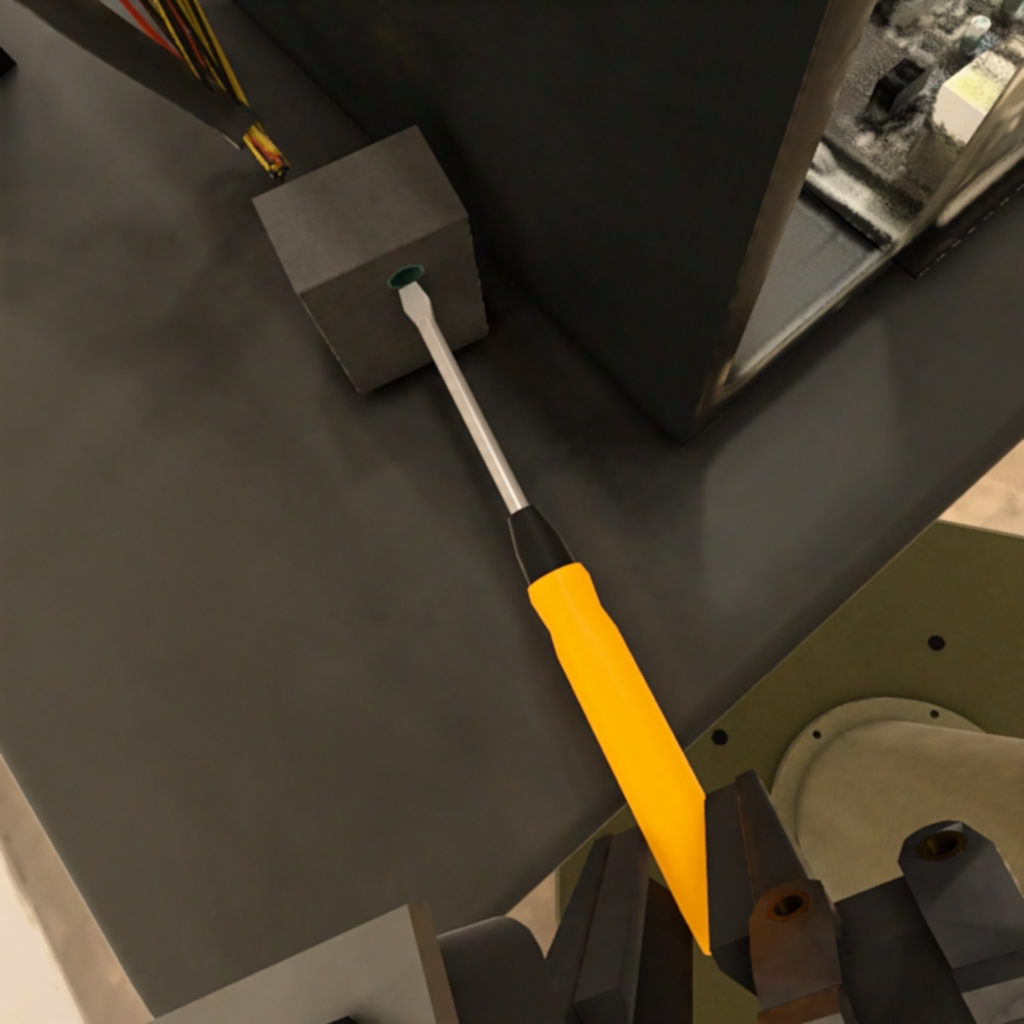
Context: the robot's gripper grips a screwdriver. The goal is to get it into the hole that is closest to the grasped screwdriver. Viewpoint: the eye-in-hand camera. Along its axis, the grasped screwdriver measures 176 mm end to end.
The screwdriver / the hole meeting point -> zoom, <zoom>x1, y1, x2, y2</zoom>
<zoom>350, 250, 470, 370</zoom>
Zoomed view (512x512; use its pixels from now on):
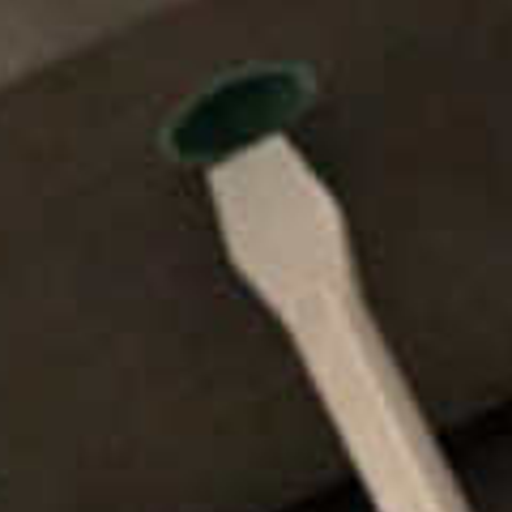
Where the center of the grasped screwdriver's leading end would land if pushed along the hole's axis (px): (233, 132)

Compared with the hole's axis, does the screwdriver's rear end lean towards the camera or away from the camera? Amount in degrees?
Towards, 2°
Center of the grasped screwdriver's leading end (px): (245, 156)

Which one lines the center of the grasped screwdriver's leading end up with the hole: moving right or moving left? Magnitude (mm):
Right, 1 mm

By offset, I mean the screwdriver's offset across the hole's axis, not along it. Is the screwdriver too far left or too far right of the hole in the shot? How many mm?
Left, 1 mm

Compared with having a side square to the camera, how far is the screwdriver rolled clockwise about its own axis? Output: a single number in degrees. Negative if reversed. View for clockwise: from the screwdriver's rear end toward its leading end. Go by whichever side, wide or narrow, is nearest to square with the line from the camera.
-2
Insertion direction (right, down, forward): [-0.45, -0.86, 0.26]
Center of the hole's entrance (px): (239, 113)
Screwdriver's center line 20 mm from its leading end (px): (368, 398)

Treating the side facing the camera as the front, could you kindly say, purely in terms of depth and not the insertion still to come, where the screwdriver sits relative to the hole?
Behind it

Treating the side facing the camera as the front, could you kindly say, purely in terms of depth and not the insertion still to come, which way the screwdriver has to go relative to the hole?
Toward the front
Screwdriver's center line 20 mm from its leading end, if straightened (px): (374, 400)
